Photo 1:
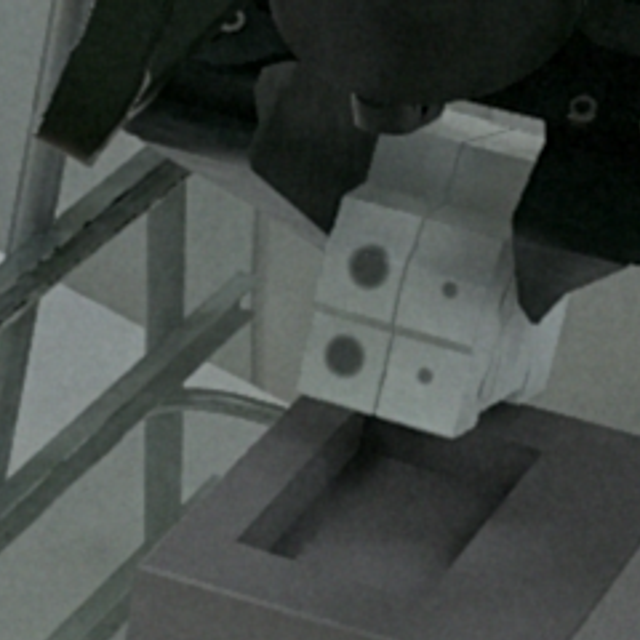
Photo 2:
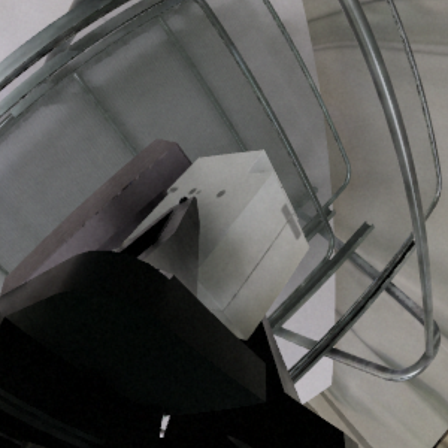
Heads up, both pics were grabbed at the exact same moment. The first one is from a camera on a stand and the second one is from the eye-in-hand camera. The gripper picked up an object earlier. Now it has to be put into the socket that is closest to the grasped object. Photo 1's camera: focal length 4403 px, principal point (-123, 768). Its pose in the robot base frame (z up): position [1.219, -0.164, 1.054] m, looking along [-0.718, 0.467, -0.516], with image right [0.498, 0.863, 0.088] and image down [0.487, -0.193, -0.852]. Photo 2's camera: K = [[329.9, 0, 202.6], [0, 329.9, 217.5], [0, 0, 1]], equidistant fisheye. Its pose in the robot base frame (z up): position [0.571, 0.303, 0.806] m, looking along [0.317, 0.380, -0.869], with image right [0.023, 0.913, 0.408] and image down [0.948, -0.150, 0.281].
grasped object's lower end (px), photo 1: (423, 391)
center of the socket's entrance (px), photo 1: (393, 494)
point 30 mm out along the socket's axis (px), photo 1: (417, 353)
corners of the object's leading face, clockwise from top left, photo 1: (291, 396), (395, 345), (547, 387), (454, 441)
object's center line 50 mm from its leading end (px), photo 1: (482, 139)
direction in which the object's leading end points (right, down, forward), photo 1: [-0.18, 0.93, 0.32]
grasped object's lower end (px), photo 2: (168, 241)
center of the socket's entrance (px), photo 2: (126, 275)
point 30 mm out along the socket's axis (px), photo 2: (143, 309)
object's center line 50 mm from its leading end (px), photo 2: (251, 271)
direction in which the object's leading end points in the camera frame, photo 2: [-0.57, -0.12, 0.81]
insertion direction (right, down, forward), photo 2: [-0.41, -0.28, 0.87]
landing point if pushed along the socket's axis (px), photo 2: (160, 233)
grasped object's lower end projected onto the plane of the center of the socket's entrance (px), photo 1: (415, 441)
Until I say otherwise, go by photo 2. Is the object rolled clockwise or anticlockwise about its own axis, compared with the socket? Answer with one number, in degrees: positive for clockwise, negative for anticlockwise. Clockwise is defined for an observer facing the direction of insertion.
-0.2
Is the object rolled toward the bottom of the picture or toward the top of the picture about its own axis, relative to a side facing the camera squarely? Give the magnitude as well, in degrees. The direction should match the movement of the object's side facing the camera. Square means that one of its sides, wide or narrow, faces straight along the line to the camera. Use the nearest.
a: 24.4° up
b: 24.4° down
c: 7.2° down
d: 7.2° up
a
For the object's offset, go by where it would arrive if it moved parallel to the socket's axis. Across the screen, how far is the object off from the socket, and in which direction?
17.1 mm to the right
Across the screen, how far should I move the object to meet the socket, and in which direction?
17.1 mm to the left
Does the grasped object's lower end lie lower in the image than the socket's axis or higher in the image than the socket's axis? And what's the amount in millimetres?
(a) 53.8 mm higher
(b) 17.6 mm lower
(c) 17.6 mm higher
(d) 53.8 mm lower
c
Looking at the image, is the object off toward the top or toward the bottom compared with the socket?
It's off toward the top of the image.
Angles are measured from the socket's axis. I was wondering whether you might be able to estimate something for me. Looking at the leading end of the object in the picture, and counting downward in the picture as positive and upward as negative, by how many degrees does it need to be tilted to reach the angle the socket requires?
-8.0°
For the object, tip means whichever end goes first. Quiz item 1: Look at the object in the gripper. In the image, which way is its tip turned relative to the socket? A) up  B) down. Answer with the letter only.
B
